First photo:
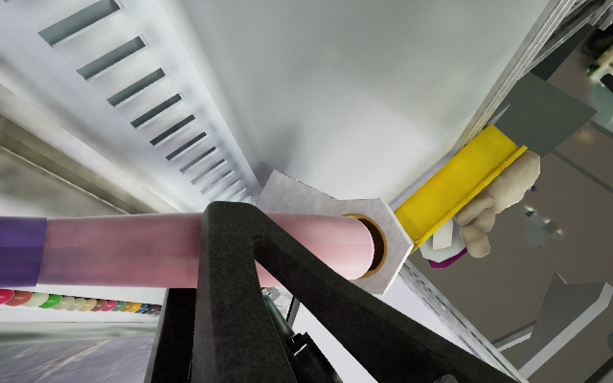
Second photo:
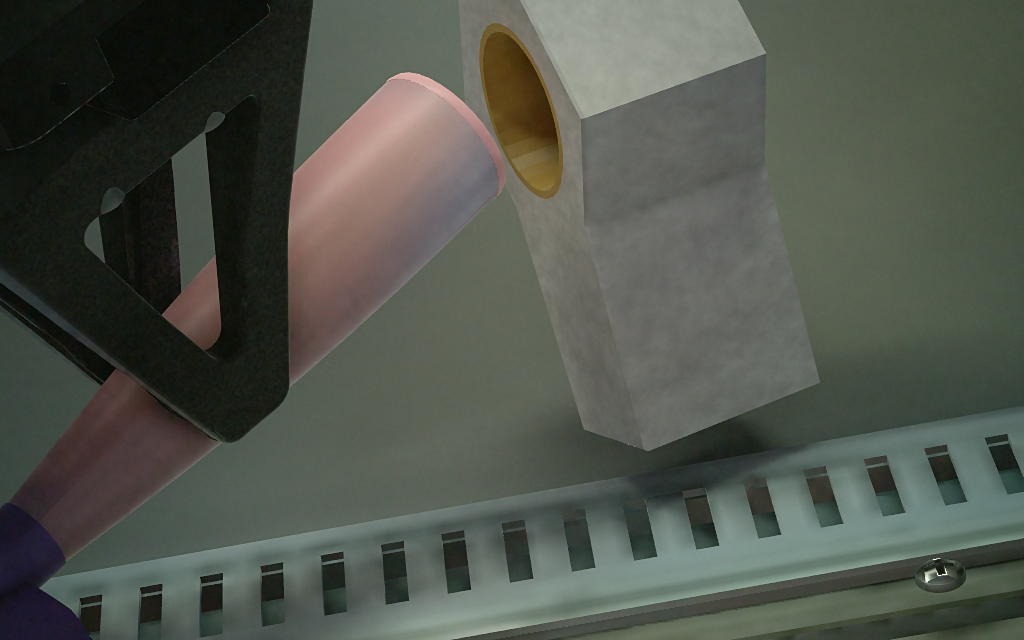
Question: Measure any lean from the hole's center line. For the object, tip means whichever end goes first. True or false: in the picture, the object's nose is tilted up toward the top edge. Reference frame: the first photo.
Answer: True
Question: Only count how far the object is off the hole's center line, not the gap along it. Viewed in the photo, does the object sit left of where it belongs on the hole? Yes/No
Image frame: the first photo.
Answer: No
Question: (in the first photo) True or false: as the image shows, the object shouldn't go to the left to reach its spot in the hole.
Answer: False
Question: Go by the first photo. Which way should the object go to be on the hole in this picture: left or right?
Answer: left
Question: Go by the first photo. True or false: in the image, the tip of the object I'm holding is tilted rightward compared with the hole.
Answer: True
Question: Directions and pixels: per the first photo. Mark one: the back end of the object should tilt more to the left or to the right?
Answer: right
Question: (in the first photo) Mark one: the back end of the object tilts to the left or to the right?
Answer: left
